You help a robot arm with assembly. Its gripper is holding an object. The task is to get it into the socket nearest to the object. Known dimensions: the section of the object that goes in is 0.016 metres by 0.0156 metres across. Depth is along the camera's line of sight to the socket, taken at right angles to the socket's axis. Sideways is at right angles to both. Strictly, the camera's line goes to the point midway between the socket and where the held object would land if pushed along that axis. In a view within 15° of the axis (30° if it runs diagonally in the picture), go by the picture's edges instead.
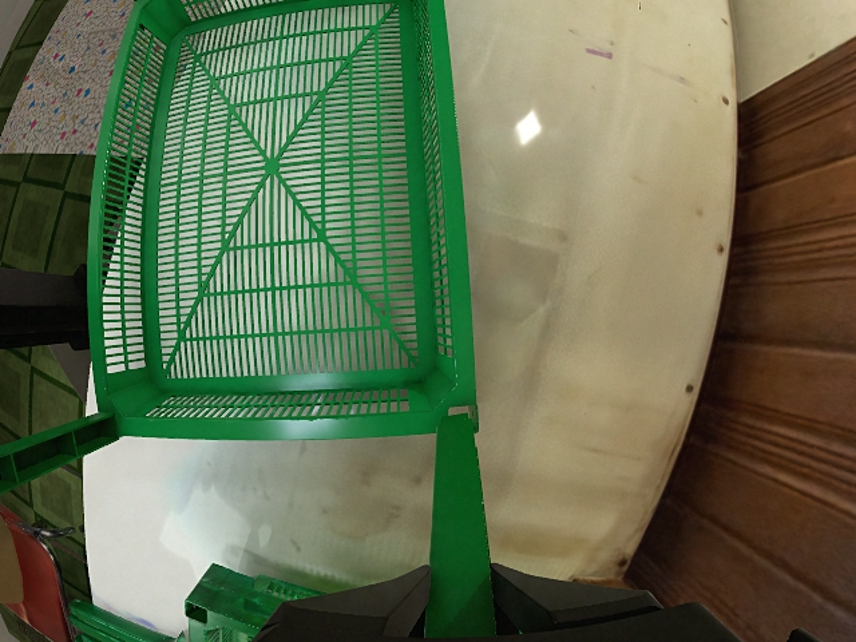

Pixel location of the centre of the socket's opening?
(462, 419)

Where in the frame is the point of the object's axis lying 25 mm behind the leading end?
(457, 450)

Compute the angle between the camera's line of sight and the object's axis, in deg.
28

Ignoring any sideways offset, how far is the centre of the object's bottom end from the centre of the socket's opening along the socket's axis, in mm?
Unclear at this size: about 3 to 28 mm. A closer look would help.

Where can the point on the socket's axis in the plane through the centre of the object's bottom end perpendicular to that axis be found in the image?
(466, 425)

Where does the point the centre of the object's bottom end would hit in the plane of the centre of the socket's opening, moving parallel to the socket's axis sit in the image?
(453, 420)

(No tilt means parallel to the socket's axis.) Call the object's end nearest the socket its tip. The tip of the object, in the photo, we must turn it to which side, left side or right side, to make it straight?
left

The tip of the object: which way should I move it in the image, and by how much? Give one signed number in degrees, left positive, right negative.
11°

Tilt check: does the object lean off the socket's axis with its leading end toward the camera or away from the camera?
toward

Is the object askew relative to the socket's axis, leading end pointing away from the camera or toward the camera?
toward

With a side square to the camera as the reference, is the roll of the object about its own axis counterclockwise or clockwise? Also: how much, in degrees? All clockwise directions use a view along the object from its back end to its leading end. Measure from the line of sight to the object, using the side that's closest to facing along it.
7 deg counterclockwise

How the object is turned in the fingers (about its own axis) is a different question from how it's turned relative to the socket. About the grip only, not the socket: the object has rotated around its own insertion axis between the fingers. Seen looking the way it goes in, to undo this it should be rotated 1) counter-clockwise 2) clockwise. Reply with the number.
2

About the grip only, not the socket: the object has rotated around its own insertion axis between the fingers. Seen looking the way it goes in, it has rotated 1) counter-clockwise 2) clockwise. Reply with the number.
1

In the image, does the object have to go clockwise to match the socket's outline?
Yes.
